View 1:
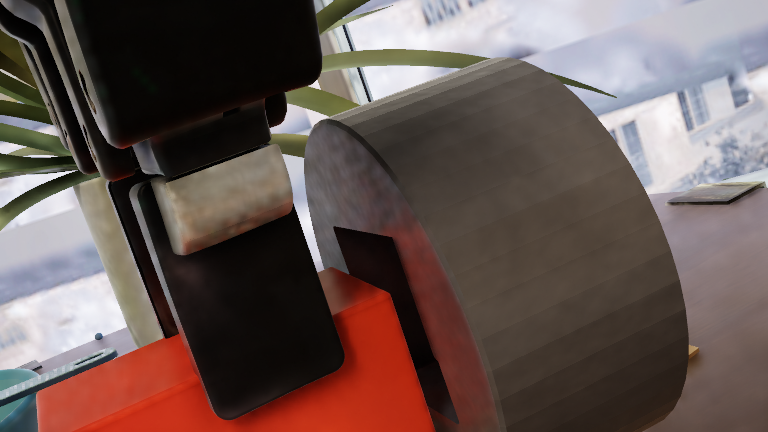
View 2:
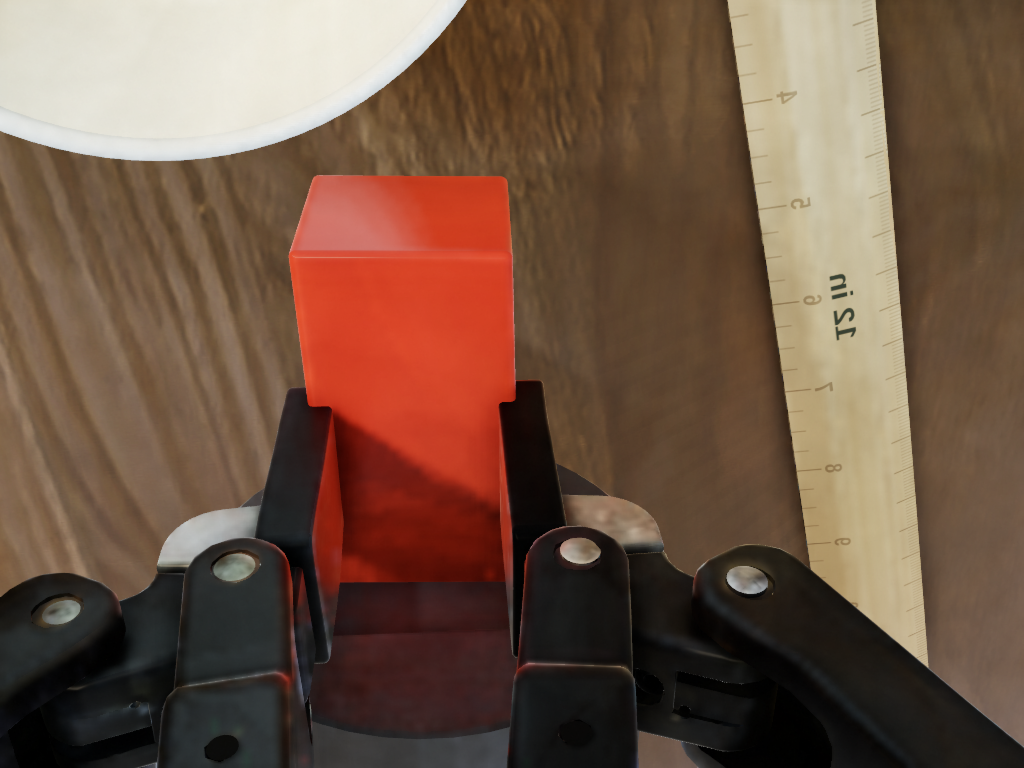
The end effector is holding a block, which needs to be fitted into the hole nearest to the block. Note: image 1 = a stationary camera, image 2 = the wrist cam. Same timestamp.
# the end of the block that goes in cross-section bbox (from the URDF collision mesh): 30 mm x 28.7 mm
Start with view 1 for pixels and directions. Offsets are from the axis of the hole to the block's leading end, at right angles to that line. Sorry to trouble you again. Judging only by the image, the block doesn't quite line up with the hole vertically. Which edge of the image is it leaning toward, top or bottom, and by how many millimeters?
Bottom, 5 mm
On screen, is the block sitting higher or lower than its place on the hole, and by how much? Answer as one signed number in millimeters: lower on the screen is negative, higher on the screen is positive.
-5 mm
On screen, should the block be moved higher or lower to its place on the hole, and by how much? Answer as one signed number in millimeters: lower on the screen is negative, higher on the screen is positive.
+5 mm
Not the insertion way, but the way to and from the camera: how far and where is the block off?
1 mm too far from the camera
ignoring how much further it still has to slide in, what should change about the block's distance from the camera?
make it closer
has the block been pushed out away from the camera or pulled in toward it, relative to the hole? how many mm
pushed out away from the camera, 1 mm
